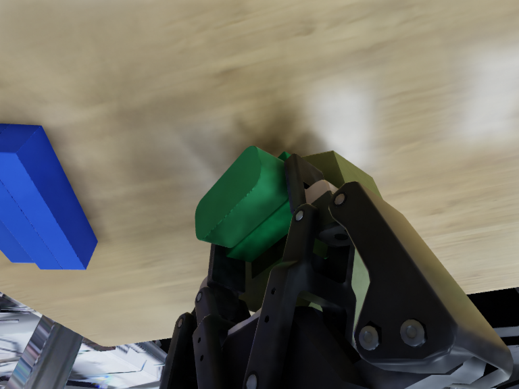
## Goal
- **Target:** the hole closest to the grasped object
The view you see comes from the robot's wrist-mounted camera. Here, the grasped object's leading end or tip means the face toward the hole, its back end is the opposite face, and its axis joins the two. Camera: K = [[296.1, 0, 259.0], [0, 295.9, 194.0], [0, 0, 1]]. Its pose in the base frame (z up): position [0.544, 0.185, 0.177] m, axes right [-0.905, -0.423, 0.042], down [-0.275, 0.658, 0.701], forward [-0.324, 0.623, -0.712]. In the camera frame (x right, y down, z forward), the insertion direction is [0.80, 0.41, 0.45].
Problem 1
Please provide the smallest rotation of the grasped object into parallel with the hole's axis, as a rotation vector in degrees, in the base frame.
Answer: [2, 8, 2]
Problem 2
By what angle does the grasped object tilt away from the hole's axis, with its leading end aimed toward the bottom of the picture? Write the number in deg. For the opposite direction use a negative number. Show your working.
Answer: Leading end at (278, 214)
30 mm back along its center line: (237, 199)
If it were straight, that would be at (236, 194)
The difference has a component of 4.1 px toward the bottom of the picture
At about 1.82 px/mm, that's 4.1 / 1.82 = 2.3 mm
Its back end leans asin(2.3 / 30) = 4° that way, so its leading end points toward the top of the picture
Answer: -4
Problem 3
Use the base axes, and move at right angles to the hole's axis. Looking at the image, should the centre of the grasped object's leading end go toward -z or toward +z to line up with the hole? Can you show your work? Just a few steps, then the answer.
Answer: Move toward the bottom of the picture ≈ 7.4 mm, along [0.16, 0.74, 0.65]
Move away from the viewer ≈ -4.1 mm, along [0.14, 0.64, -0.76]
z: 7.4 × 0.65 + -4.1 × -0.76 = 7.9 mm
Answer: +z
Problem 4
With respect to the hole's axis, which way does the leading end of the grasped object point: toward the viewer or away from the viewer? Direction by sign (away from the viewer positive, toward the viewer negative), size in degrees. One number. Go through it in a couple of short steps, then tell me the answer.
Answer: If it were straight, the grasped object would be seen about 59° from end-on
It's seen about 51° from end-on
Its back end leans 59 - 51 = 8° toward the viewer, so its leading end points away from the viewer
Answer: 8
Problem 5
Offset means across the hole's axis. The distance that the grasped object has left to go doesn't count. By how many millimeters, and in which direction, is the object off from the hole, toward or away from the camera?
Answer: 4.1 mm away from the camera
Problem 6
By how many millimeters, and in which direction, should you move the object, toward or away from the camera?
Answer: 4.1 mm toward the camera
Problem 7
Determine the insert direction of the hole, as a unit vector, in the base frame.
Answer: [-0.98, 0.21, 0.00]
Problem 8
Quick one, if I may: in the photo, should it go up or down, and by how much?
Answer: Down, 7.4 mm
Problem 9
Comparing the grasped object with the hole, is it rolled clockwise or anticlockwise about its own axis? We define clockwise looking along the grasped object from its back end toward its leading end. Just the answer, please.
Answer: Anticlockwise
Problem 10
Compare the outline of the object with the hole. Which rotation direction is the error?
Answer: Counterclockwise
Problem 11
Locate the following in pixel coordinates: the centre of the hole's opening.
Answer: (283, 231)
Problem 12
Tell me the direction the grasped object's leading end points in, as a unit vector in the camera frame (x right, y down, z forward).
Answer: [0.76, 0.31, 0.56]
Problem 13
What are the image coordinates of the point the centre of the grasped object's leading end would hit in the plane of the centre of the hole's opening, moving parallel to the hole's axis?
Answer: (284, 218)
